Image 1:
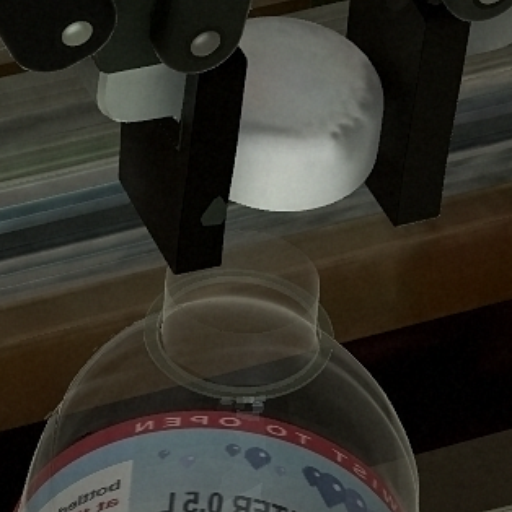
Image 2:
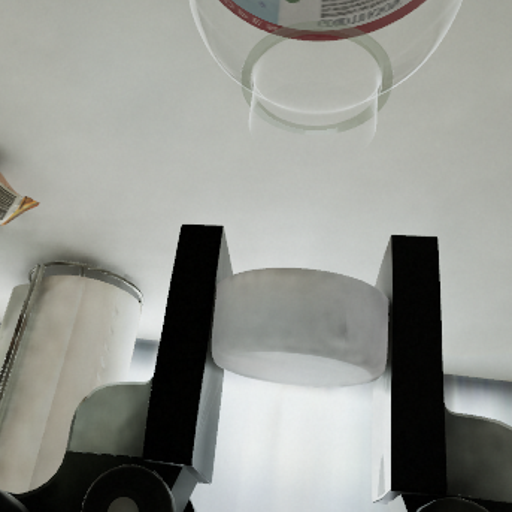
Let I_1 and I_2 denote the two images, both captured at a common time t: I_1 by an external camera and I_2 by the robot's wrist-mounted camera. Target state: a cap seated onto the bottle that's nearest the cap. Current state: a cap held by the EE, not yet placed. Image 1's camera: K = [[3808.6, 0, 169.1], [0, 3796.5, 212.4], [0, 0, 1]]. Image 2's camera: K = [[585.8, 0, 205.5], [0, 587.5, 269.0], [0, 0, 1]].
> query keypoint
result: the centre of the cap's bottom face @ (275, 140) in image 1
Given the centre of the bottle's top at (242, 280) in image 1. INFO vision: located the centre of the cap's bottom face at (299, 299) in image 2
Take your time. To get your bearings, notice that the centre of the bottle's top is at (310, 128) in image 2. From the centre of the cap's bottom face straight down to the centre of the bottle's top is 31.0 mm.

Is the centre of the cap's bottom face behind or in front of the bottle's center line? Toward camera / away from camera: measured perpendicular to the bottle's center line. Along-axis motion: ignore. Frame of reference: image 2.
behind

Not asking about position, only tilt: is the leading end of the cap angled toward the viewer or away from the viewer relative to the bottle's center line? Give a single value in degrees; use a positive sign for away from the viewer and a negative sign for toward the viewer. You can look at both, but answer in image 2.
-5

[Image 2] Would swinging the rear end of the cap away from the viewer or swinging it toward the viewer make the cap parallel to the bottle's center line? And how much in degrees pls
toward, 5 degrees

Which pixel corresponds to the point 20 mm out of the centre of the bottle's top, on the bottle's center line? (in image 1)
(250, 176)

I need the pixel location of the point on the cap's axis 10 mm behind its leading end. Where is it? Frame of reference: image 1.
(283, 88)

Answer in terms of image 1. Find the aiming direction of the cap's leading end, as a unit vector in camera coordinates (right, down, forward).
[-0.09, 0.69, 0.72]

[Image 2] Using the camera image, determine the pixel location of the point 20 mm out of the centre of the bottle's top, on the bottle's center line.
(302, 223)

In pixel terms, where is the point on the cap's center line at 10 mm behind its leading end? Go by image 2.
(295, 360)

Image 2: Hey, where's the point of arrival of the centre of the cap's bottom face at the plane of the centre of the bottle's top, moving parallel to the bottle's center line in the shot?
(312, 148)

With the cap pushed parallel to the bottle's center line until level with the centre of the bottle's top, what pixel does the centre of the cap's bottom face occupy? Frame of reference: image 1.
(261, 304)

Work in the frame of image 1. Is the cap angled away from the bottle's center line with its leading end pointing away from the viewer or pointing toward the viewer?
away

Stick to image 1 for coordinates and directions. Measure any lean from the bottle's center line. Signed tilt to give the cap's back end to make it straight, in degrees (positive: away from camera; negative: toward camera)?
+5°
